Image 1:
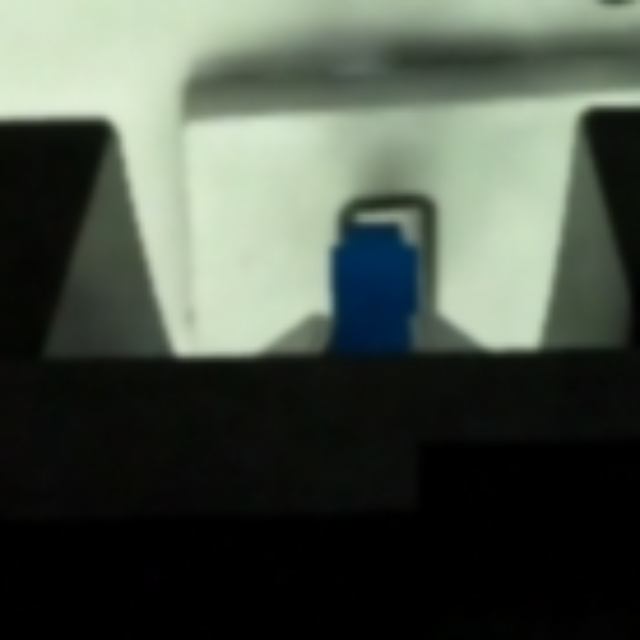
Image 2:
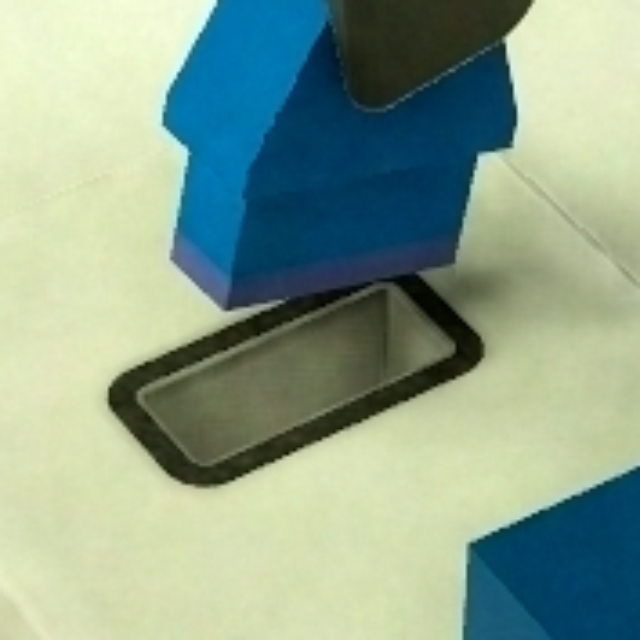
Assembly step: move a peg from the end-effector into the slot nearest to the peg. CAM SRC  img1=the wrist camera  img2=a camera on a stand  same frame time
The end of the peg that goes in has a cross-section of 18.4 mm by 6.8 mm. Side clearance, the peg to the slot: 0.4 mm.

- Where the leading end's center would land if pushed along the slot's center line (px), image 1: (368,261)
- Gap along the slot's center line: 6 mm
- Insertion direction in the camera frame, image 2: [-0.04, 0.77, 0.64]
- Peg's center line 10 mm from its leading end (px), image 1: (375,335)
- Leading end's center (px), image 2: (313,262)
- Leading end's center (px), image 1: (373,295)
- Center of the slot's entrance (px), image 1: (388,278)
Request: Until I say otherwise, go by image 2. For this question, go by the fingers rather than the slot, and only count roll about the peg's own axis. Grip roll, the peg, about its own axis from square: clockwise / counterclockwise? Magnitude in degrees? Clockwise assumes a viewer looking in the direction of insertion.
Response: 0 deg
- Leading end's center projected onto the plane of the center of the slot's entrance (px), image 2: (312,334)
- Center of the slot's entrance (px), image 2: (297,371)
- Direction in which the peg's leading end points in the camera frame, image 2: [-0.18, 0.87, 0.46]
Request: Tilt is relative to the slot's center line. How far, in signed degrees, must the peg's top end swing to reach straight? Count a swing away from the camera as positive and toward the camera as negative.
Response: -11°
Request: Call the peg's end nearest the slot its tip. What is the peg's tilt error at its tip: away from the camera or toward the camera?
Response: The tip is off by 11° toward the camera.
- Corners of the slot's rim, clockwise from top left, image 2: (139,393), (387,284), (452,349), (201,463)
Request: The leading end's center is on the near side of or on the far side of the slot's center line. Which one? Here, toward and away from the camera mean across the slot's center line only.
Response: Far side
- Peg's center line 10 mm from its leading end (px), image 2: (339,129)
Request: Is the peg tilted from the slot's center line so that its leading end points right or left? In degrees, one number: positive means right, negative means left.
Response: -8
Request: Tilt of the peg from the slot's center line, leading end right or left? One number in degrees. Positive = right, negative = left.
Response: -8
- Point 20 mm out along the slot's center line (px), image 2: (301,137)
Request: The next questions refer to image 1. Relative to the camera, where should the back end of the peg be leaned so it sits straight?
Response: Away from the camera
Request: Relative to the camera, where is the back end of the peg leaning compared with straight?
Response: Toward the camera
